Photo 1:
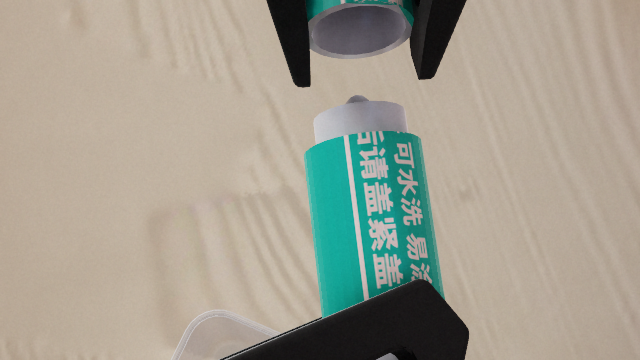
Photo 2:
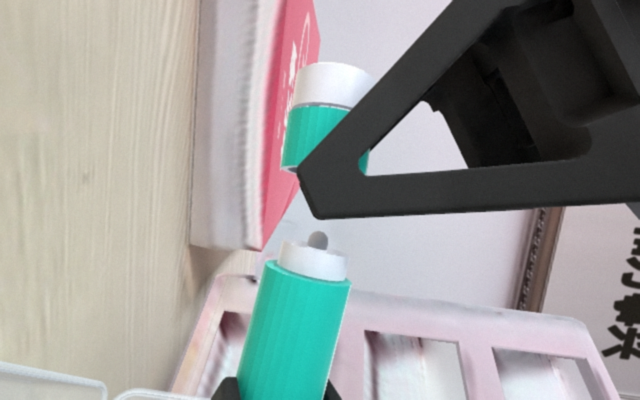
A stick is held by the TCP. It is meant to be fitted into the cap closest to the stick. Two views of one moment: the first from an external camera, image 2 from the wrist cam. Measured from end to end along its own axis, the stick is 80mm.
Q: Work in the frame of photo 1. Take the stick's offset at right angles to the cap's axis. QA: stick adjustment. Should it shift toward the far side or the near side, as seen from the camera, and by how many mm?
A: Far side, 1.7 mm
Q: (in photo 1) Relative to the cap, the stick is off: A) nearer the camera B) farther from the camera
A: A
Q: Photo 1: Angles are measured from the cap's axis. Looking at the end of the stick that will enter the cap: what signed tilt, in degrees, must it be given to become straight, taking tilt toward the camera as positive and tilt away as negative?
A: -6°
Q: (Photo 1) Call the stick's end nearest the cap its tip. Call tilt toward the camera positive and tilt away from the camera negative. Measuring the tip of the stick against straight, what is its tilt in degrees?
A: +6°
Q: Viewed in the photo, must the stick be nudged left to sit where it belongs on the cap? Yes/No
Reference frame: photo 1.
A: No
